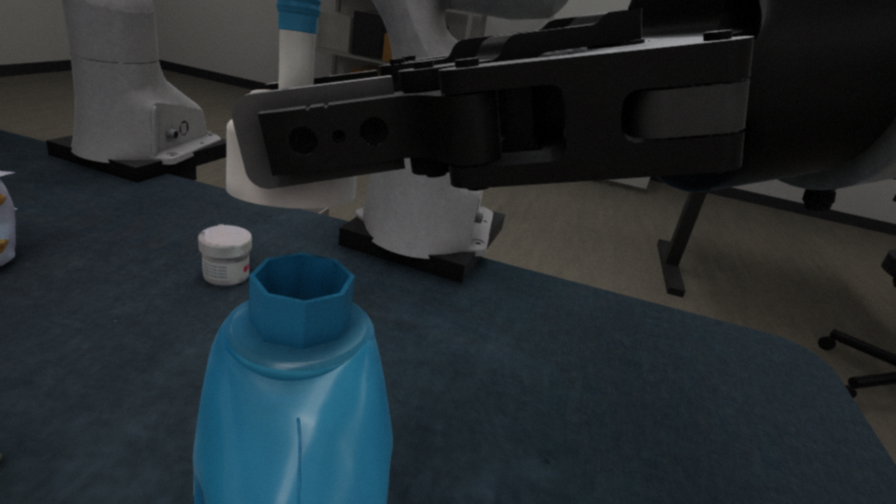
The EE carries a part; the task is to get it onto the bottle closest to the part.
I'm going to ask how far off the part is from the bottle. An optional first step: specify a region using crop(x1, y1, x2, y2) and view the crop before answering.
crop(40, 0, 520, 480)
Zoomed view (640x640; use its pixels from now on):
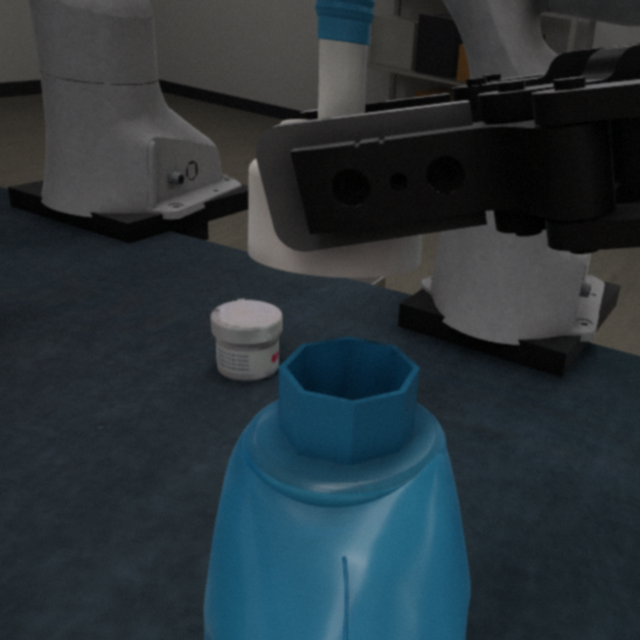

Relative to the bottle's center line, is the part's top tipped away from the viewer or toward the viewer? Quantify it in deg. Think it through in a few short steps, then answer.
If it were straight, the part would be seen about 69° from end-on
It's seen about 76° from end-on
Its top leans 76 - 69 = 7° away from the viewer, so its leading end points toward the viewer
Answer: Away, 7 degrees

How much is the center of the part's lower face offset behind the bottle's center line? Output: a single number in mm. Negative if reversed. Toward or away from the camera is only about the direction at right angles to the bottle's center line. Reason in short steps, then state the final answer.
Leading end at (337, 255), bottle at (351, 367)
Gap along the axis ≈ 23.0 mm
Pushed straight on, it lands at (334, 348)
Its miss has a component of 17.8 px away from the viewer
Scale that way ≈ 2.15 px/mm
Offset = 17.8 / 2.15 = 8.3 mm
Answer: 8.3

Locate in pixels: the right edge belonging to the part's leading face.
(420, 260)

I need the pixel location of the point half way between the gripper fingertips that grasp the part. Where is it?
(316, 171)

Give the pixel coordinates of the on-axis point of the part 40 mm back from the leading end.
(343, 58)

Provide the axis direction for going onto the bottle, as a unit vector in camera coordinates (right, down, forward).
[-0.16, 0.89, 0.43]

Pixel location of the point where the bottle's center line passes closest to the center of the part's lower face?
(355, 271)

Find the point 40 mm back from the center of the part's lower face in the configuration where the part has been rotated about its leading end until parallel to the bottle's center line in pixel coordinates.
(343, 60)
